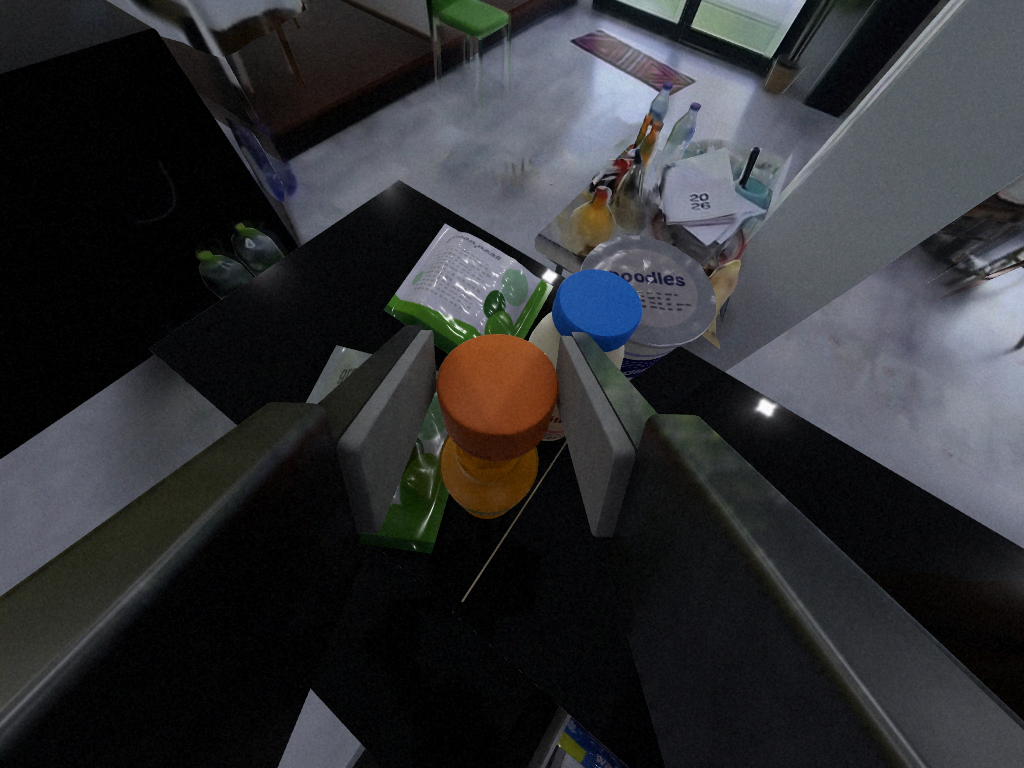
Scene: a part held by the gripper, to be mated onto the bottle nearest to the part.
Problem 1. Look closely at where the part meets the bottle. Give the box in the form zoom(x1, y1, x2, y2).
zoom(400, 340, 600, 540)
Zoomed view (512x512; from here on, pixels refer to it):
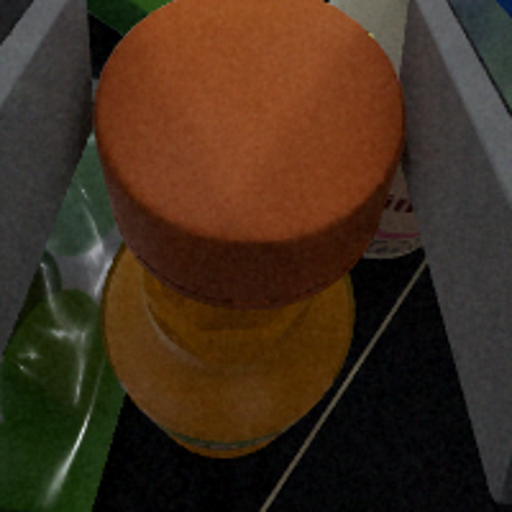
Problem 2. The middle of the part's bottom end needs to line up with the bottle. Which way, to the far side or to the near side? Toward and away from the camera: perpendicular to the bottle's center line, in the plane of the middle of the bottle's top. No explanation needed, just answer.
near side
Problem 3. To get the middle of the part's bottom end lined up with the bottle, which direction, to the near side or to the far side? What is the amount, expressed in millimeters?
near side, 2.0 mm
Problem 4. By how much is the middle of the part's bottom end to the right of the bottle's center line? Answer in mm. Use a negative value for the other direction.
1.5
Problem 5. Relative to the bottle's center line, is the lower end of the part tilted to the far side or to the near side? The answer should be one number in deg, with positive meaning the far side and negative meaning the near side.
-8
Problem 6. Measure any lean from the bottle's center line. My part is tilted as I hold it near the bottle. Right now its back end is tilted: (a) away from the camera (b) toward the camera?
a
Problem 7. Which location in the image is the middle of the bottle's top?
(231, 252)
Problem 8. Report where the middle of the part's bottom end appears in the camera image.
(248, 179)
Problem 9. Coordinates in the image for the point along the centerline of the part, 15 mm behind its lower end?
(251, 112)
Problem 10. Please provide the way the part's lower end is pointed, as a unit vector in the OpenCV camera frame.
[-0.06, 0.53, 0.84]
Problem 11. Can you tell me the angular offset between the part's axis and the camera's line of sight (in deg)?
28 deg
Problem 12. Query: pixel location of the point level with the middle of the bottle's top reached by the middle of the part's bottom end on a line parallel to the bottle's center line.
(242, 240)
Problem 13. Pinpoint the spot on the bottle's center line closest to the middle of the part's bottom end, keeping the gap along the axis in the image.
(234, 194)
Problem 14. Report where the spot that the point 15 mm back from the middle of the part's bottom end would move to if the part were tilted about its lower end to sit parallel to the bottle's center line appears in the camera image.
(253, 130)
